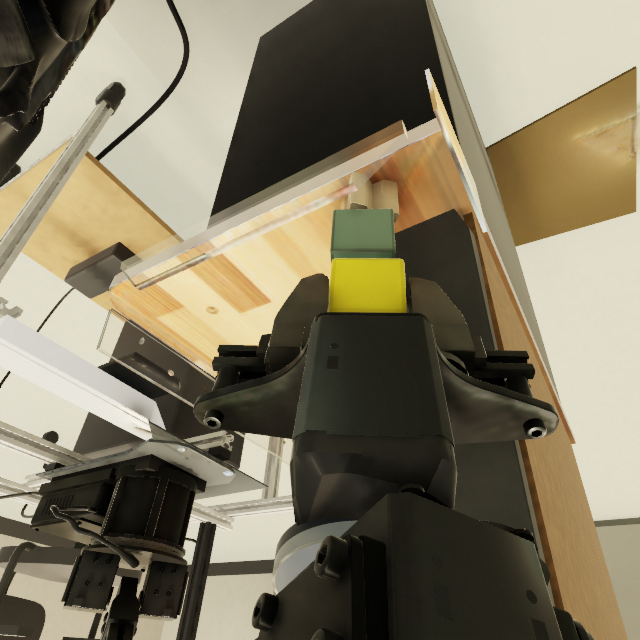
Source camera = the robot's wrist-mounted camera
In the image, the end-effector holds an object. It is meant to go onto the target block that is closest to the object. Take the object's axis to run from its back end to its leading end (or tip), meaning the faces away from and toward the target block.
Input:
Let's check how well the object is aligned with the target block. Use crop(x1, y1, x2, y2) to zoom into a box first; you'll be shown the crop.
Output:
crop(280, 190, 450, 360)
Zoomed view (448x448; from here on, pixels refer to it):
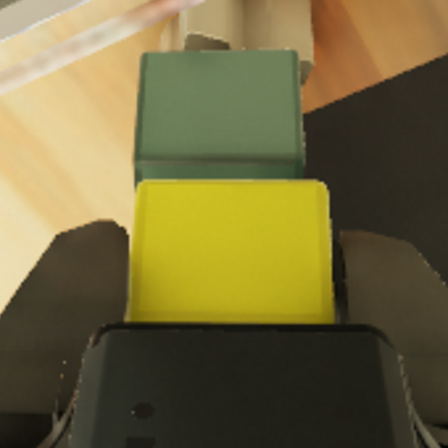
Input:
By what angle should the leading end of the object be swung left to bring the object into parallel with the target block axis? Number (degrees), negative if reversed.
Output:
1
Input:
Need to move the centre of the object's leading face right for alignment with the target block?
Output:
no
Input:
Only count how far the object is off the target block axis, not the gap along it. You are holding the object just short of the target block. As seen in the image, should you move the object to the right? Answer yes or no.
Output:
No
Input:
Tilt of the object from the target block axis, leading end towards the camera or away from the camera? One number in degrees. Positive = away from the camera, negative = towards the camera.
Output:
0
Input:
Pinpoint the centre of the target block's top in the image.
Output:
(217,221)
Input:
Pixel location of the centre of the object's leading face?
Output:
(227,304)
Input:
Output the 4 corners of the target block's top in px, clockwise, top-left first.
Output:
(130,160), (306,158), (296,276), (138,276)
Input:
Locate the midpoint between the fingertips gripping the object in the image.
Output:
(229,286)
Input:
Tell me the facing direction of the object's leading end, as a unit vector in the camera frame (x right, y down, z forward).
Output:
[0.07, -0.79, 0.62]
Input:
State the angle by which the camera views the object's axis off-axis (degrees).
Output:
50
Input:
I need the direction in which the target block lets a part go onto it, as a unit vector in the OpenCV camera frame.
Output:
[0.06, -0.79, 0.61]
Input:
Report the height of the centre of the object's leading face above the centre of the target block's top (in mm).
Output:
18.5
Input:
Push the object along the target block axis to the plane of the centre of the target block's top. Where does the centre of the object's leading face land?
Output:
(226,224)
